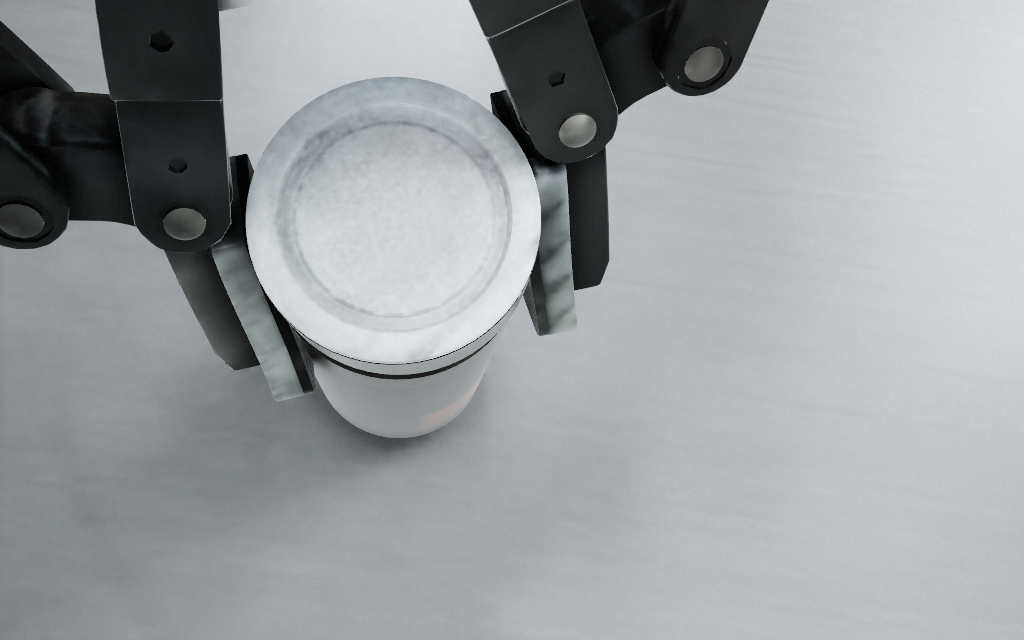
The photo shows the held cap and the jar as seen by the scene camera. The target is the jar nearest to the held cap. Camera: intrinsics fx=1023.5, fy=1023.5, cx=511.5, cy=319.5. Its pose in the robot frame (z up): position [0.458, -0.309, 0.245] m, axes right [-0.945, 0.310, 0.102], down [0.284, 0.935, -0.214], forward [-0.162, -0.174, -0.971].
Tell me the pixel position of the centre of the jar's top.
(397, 252)
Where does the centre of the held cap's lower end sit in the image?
(399, 239)
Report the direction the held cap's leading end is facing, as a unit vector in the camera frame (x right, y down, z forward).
[-0.06, 0.17, 0.98]
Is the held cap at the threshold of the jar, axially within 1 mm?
no
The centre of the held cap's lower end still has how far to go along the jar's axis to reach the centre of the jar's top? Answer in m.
0.0082 m
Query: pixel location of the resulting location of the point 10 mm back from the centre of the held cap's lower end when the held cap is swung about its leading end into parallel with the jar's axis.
(398, 218)
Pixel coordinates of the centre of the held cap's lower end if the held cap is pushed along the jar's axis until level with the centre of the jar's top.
(399, 254)
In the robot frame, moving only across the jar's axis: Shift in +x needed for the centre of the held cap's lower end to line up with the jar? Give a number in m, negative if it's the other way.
0.0001
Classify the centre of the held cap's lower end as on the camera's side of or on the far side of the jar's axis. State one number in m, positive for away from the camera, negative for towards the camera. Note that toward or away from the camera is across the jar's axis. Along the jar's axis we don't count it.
-0.0004
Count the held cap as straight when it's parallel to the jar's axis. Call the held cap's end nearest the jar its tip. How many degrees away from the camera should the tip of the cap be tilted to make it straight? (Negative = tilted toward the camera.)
-3°
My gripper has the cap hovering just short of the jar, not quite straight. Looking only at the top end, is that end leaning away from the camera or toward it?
Toward the camera.
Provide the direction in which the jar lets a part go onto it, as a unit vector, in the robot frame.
[0.00, 0.00, -1.00]
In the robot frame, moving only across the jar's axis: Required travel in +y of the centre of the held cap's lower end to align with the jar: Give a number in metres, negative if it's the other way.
-0.0005
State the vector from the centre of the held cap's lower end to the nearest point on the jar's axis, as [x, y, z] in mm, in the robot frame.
[0.1, -0.5, 0.0]
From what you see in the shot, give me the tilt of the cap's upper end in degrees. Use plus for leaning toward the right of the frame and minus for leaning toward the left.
-3°
